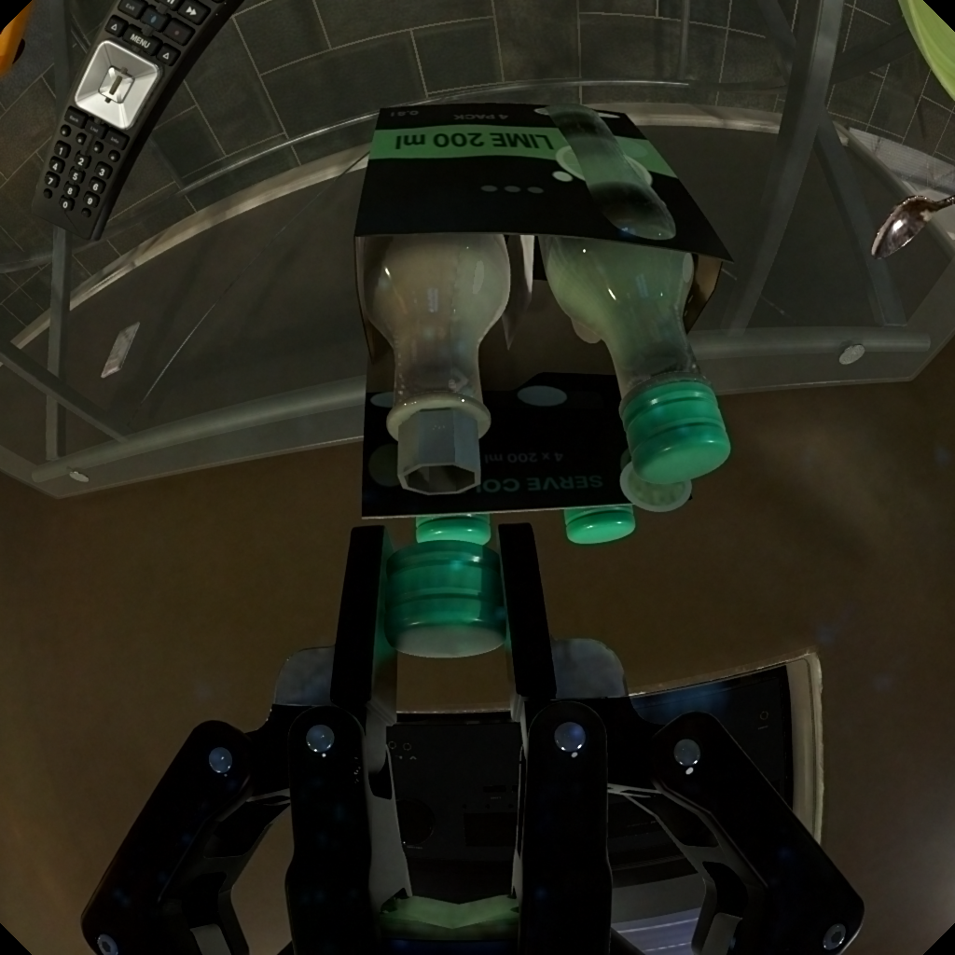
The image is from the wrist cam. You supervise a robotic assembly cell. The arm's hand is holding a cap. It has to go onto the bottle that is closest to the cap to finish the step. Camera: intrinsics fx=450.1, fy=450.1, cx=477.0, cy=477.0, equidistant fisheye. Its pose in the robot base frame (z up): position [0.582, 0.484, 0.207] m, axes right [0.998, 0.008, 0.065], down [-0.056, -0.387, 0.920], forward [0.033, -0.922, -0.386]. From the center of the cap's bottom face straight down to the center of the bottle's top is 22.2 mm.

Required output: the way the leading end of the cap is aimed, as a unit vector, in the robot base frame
[0.02, -0.27, -0.96]
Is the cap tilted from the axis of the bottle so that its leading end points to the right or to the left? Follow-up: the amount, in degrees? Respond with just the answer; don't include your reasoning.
2° right
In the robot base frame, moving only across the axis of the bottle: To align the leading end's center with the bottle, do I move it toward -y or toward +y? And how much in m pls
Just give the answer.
0.0038 m -y
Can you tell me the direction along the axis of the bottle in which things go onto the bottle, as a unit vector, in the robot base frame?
[0.00, 0.00, -1.00]
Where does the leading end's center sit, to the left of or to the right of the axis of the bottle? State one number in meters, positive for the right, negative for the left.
0.0003
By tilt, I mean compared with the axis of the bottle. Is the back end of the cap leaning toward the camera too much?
Yes
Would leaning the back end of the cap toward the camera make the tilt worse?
Yes
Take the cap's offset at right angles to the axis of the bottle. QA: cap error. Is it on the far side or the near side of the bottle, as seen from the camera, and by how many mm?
Near side, 3.8 mm
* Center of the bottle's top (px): (440, 480)
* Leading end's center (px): (445, 568)
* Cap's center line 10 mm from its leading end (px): (445, 611)
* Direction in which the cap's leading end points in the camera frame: [-0.04, -0.79, 0.62]
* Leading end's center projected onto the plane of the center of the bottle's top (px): (441, 473)
